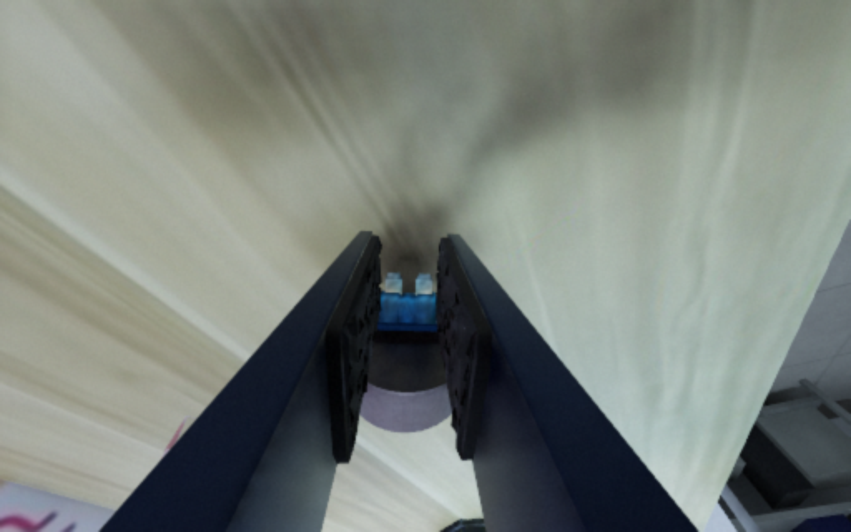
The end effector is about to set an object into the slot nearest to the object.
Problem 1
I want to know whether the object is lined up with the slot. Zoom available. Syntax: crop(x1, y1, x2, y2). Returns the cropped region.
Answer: crop(320, 230, 490, 400)
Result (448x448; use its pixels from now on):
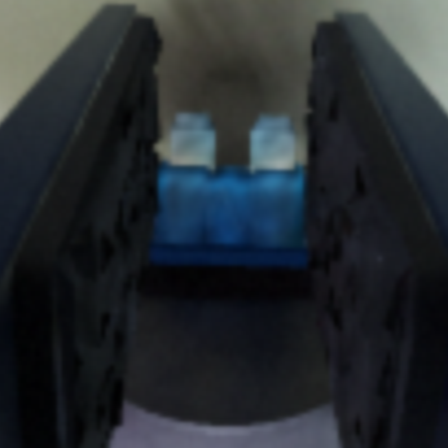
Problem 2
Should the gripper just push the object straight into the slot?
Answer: No. Swing the object's back end 14° closer to the camera, pivoting on its leading end. Then slide it straight in.
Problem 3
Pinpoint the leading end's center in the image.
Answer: (229, 254)
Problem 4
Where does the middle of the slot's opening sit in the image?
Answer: (231, 263)
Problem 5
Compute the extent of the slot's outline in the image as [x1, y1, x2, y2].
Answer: [125, 229, 334, 299]
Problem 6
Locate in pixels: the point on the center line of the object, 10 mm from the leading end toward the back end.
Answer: (231, 182)
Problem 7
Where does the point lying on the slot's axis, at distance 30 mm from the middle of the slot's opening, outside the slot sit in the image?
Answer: (238, 63)
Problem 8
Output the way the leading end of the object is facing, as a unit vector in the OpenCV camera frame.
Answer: [-0.05, 0.93, 0.36]
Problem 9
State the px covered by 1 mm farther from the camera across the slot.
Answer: 6.0
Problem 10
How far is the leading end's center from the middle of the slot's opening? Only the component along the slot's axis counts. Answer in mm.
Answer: 1.7 mm
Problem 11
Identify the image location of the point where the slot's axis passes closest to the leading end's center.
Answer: (231, 253)
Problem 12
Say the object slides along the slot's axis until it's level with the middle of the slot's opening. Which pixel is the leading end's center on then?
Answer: (229, 263)
